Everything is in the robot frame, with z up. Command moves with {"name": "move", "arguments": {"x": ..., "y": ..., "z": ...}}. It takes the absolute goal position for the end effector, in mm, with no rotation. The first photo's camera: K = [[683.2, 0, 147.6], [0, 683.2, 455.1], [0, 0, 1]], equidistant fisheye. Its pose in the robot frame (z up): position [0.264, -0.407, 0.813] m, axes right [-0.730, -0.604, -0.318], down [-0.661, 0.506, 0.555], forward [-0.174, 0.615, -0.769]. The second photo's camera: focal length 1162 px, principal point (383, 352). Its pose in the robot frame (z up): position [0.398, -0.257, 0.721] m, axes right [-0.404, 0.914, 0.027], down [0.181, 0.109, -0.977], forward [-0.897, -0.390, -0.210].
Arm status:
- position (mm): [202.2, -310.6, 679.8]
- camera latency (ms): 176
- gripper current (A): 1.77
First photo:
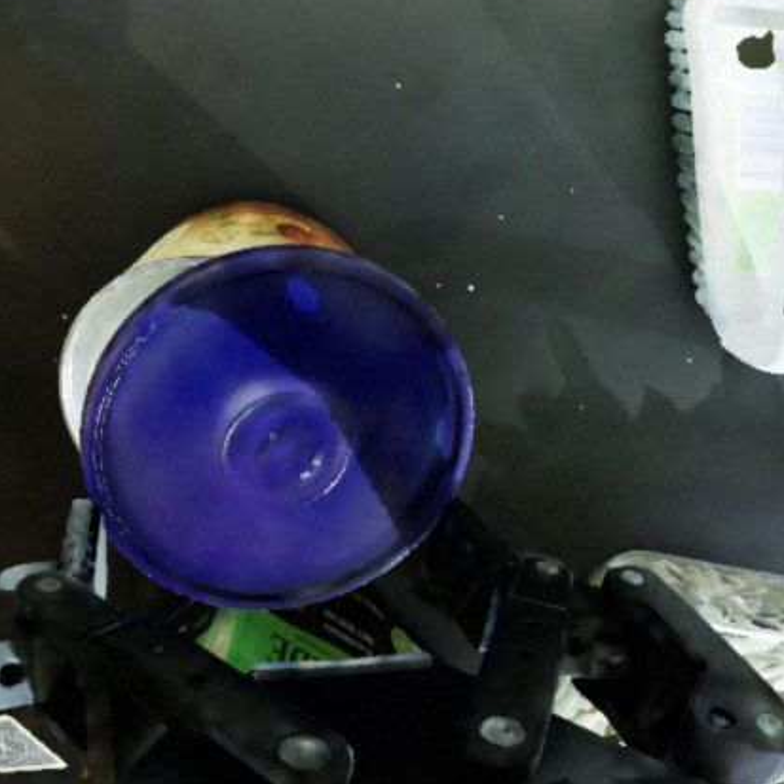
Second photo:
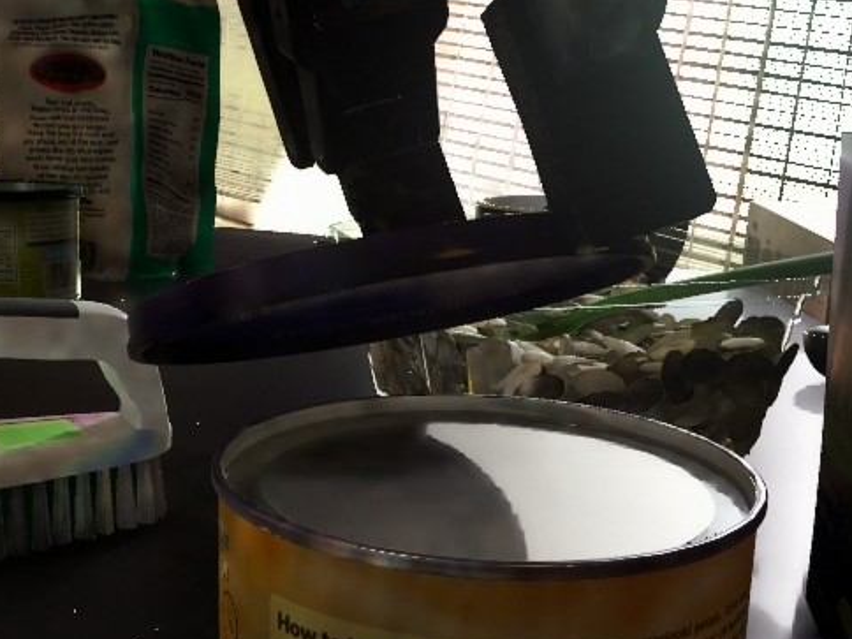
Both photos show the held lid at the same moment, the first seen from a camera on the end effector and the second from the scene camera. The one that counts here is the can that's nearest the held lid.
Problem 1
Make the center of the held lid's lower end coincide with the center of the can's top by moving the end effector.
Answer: {"name": "move", "arguments": {"x": 212.3, "y": -289.7, "z": 660.4}}
